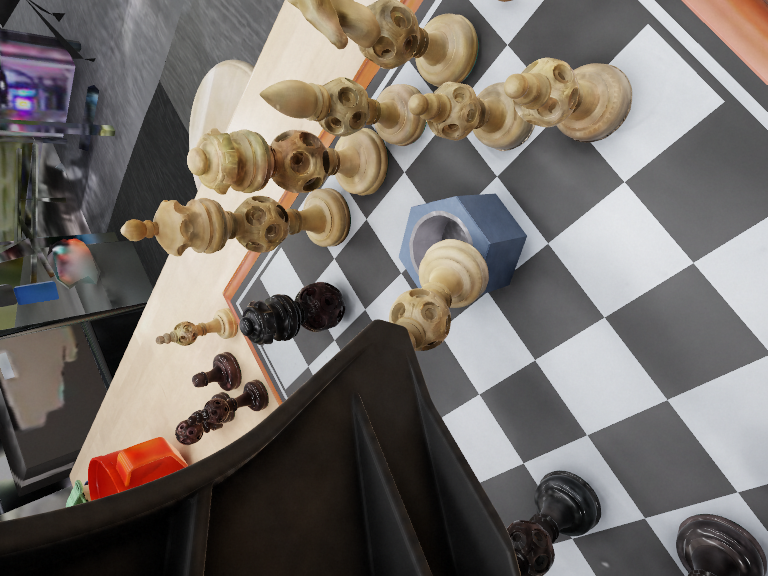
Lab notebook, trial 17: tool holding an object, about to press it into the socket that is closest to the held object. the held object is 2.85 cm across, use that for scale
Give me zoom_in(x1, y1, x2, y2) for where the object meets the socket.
zoom_in(340, 170, 600, 430)
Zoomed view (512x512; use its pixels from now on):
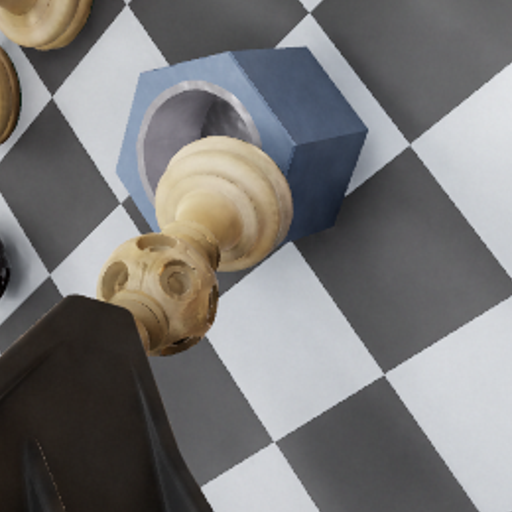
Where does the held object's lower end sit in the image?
(227, 198)
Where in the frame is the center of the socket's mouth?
(197, 159)
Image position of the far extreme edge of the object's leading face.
(169, 215)
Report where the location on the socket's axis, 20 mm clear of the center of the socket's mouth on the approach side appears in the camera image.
(140, 171)
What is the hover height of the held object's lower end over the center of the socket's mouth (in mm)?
7 mm
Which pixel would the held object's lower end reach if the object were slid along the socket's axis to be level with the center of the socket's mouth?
(245, 194)
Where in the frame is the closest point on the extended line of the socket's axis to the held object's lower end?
(179, 163)
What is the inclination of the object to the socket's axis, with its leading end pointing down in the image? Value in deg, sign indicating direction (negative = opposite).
-17.1
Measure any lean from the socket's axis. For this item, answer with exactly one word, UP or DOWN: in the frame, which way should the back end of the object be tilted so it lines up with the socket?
UP
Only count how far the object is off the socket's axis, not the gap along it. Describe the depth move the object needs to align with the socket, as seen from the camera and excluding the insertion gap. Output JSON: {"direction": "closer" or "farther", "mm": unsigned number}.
{"direction": "farther", "mm": 10}
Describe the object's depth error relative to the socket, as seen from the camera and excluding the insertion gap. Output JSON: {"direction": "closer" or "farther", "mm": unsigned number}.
{"direction": "closer", "mm": 10}
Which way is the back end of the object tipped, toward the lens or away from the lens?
Toward the lens
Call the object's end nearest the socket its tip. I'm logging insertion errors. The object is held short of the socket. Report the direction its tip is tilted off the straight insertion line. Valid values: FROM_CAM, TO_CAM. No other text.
FROM_CAM
